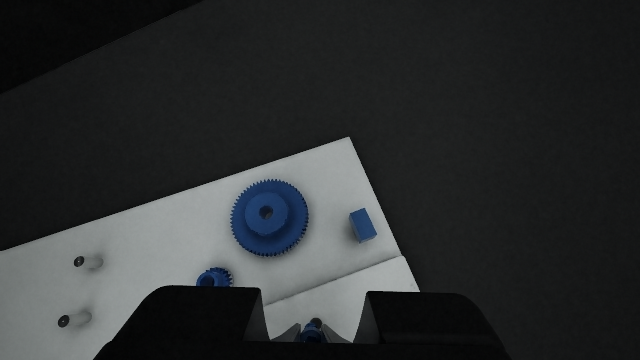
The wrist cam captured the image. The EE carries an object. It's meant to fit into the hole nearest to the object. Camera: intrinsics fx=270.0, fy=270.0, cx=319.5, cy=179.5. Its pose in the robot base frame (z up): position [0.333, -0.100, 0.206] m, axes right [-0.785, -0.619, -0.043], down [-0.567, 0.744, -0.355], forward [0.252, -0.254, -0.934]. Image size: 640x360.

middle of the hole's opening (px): [315, 325]
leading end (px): [310, 329]
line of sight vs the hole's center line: 8°
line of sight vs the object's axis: 12°
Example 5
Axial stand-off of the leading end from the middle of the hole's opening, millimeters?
Hard to tell from nearly end-on: about 9 to 31 mm. A side view would settle it.
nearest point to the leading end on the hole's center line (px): [314, 329]
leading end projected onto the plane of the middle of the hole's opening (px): [312, 325]
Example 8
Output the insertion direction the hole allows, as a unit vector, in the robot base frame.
[0.00, 0.00, -1.00]
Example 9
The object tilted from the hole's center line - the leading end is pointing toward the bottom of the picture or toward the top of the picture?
up
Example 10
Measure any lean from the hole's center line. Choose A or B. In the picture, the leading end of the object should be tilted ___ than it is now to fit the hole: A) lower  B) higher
A
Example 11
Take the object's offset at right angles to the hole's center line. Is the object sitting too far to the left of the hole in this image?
Yes
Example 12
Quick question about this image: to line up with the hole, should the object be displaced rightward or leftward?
It should be displaced rightward.
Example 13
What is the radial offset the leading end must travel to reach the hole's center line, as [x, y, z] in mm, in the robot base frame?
[-1.5, -1.5, 0.0]
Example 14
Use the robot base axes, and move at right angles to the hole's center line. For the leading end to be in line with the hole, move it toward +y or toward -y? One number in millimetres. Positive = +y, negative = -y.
-1.5
